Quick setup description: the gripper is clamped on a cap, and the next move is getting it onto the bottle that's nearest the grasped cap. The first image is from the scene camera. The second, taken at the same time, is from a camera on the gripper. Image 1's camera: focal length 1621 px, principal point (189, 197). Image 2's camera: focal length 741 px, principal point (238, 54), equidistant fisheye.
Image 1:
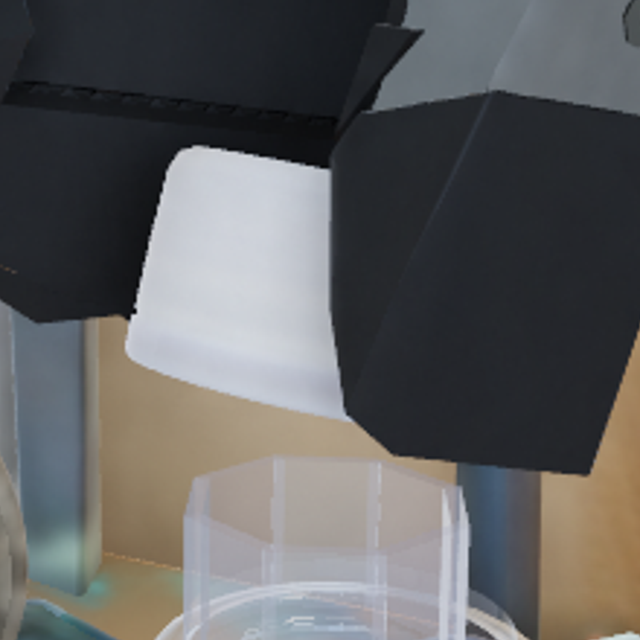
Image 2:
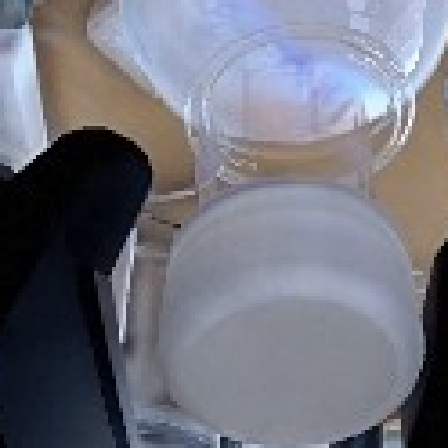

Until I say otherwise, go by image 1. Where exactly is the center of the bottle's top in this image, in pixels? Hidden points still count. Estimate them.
(325, 501)
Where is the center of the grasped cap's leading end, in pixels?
(304, 390)
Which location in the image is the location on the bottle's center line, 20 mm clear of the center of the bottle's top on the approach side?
(330, 264)
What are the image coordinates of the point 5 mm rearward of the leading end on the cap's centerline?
(317, 329)
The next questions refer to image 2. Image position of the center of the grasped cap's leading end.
(288, 272)
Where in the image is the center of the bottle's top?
(286, 199)
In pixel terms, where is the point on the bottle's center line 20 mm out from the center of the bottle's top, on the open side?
(291, 332)
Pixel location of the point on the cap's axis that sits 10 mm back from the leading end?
(290, 329)
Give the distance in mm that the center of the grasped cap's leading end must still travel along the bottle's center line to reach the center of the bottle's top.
9.9 mm
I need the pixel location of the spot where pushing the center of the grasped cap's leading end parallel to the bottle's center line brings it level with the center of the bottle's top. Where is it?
(286, 211)
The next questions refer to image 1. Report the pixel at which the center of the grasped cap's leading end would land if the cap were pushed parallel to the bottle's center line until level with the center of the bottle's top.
(302, 507)
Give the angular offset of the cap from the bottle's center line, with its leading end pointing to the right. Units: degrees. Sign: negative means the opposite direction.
-11
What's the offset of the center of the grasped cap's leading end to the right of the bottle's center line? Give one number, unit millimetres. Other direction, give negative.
-1.9
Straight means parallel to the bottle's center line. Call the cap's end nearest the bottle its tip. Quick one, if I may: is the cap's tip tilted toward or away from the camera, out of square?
Toward
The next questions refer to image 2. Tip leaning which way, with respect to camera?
Away from the camera.
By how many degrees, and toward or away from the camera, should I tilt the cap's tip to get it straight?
15 degrees, toward the camera.
